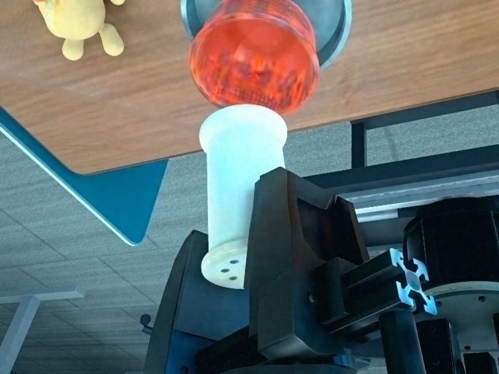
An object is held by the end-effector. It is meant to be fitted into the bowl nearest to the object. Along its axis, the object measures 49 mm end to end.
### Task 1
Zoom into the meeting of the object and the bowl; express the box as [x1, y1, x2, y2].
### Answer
[140, 10, 430, 300]
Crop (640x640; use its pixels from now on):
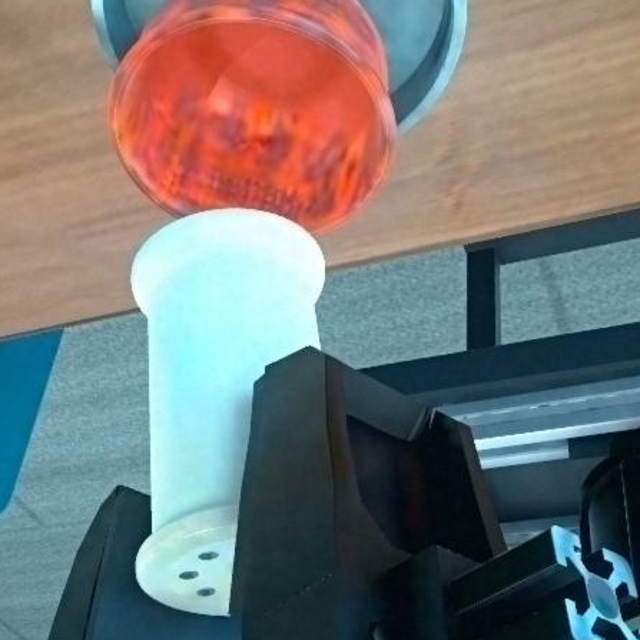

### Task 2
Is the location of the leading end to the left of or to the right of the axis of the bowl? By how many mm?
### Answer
0.8 mm right

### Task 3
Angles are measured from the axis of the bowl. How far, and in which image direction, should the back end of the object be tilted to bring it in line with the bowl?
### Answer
12° to the left

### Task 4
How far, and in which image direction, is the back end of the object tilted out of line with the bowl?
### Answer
12° to the right

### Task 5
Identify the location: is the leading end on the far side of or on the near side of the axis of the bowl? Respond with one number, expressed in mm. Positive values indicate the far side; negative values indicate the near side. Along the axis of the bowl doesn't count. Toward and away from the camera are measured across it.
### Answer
5.3

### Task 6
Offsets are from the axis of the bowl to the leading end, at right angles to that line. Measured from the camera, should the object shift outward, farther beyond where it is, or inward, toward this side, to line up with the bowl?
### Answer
Inward

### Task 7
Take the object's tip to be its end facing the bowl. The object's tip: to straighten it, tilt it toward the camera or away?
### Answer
Away, by 2°.

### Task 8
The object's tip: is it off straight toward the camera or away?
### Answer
Toward, by 2°.
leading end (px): (228, 274)
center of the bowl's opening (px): (249, 140)
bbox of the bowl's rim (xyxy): [120, 24, 381, 236]
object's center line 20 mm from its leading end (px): (236, 383)
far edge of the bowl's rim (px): (231, 233)
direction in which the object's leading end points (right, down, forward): [-0.07, -0.83, 0.55]
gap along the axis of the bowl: 25.2 mm
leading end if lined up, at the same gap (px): (227, 249)
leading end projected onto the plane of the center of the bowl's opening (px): (249, 165)
